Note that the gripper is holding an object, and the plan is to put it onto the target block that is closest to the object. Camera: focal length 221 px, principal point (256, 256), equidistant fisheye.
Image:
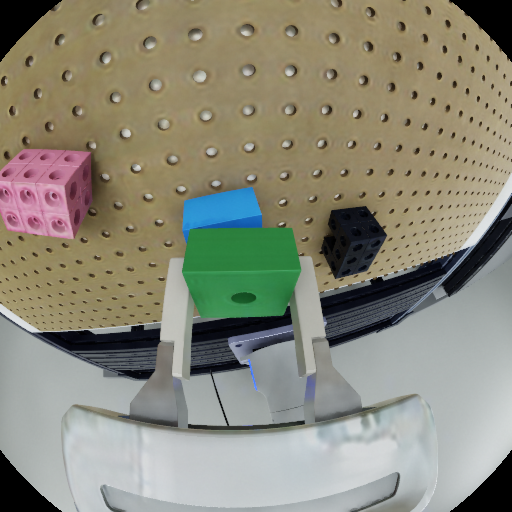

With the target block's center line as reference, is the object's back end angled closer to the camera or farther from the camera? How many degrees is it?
0°

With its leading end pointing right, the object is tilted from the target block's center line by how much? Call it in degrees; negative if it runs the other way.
8

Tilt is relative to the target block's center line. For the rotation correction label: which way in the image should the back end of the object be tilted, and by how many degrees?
Right, 8°

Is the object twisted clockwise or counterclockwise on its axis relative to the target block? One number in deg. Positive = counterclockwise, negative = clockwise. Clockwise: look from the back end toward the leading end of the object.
-5

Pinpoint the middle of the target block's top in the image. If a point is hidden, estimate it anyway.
(226, 254)

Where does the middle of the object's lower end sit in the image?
(241, 258)

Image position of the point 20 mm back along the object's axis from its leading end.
(241, 283)

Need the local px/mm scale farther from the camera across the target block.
0.9

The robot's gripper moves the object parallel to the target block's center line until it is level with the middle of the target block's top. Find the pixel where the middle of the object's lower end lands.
(239, 249)

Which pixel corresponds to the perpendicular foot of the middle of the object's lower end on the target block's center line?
(227, 263)

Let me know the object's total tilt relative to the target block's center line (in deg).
8
